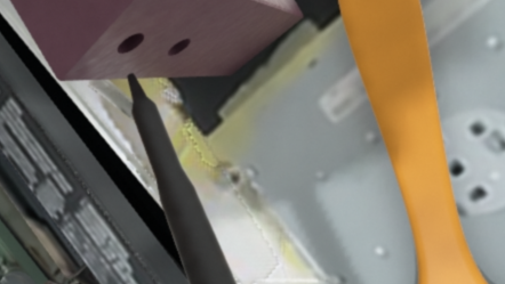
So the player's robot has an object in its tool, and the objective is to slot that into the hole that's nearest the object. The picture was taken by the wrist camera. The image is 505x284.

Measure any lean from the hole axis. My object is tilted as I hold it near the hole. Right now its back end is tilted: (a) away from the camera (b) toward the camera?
b

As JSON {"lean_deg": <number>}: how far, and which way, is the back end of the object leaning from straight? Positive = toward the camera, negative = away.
{"lean_deg": 9}

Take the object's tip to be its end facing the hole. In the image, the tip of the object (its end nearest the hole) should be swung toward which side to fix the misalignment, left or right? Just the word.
left

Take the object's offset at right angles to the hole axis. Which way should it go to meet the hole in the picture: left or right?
Right

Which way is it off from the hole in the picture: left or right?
Left
